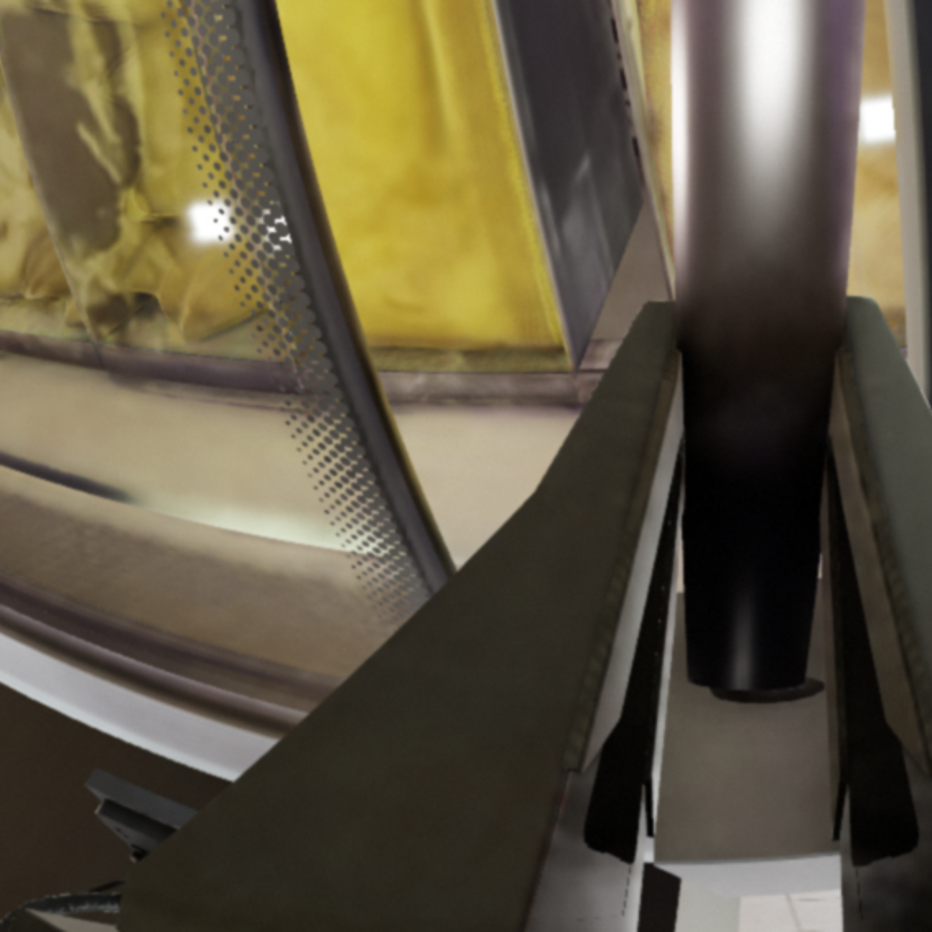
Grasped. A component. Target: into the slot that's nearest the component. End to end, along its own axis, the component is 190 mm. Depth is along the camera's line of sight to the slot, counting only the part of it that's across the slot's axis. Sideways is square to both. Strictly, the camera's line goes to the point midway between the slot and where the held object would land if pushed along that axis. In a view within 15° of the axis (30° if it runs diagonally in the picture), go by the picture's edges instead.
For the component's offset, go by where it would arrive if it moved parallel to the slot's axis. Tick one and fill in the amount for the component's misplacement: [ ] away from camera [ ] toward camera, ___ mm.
Toward camera, 5 mm

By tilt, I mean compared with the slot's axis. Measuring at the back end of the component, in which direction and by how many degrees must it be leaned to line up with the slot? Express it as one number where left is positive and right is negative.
+14°

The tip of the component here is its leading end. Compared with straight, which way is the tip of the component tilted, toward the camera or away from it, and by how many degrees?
Toward the camera, 7°

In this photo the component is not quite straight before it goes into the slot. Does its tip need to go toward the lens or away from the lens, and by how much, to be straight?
Away from the lens, 7°
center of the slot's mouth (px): x=766, y=689
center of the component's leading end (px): x=746, y=682
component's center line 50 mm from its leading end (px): x=755, y=450
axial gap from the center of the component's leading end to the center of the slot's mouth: 20 mm
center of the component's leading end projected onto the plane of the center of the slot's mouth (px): x=765, y=718
